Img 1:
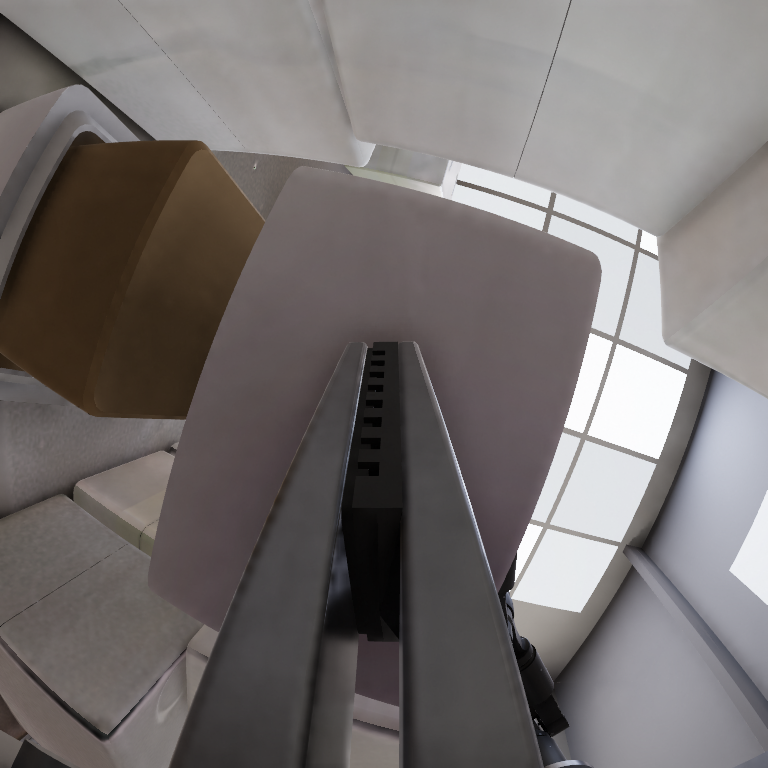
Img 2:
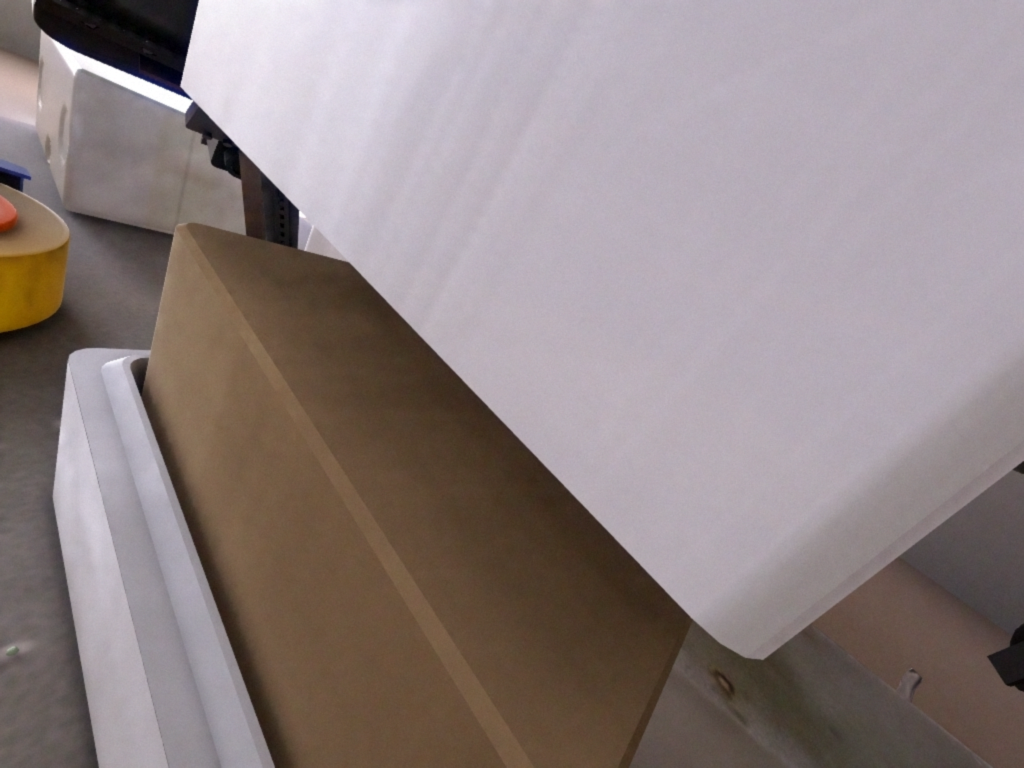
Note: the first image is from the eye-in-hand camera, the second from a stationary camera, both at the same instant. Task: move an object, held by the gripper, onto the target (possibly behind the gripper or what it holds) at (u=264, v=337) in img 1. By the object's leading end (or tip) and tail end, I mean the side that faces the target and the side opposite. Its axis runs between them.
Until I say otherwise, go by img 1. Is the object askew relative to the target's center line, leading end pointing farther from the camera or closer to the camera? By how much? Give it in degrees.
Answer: 0°

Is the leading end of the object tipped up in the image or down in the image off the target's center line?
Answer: Up

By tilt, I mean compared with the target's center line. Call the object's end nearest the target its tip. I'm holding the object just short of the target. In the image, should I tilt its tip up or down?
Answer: Down

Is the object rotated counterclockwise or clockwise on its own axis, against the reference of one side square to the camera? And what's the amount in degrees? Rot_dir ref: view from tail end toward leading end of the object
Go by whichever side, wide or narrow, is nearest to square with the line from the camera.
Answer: Counterclockwise, 3°

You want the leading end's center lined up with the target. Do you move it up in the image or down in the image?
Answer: Up

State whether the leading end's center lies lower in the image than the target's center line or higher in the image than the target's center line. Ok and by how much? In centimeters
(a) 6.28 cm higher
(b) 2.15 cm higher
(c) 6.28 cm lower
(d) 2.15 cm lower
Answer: d

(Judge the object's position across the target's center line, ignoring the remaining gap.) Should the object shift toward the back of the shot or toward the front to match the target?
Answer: Toward the front

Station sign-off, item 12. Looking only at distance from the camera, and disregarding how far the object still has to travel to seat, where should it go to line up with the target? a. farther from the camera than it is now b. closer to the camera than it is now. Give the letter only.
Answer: b

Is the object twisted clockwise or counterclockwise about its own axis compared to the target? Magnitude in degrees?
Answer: 0°
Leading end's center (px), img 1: [322, 405]
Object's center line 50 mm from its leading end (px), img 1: [419, 441]
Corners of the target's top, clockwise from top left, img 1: [201, 134], [336, 310], [297, 421], [84, 416]
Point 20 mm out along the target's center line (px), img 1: [303, 349]
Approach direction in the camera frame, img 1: [-0.94, -0.31, 0.12]
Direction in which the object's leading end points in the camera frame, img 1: [-0.93, -0.34, 0.12]
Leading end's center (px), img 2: [474, 275]
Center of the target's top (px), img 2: [422, 385]
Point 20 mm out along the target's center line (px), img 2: [451, 331]
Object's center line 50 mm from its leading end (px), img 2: [553, 129]
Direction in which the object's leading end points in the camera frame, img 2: [-0.51, 0.79, 0.34]
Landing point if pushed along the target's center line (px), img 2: [435, 351]
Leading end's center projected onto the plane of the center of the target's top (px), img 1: [266, 384]

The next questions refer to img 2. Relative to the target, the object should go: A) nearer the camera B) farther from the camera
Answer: A

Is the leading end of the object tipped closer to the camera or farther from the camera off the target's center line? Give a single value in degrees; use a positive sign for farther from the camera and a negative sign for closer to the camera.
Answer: -1
